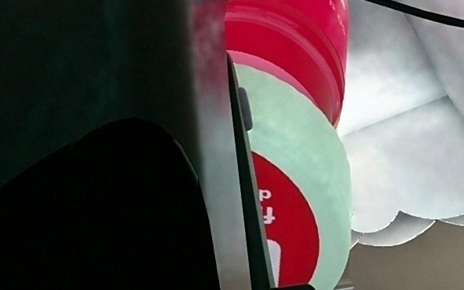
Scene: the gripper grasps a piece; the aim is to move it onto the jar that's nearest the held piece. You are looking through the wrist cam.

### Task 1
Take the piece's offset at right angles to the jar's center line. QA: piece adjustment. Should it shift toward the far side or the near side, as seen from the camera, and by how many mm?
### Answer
Far side, 2.6 mm
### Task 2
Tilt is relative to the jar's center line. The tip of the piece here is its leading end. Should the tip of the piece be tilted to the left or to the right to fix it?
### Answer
The tip should be tilted to the right.
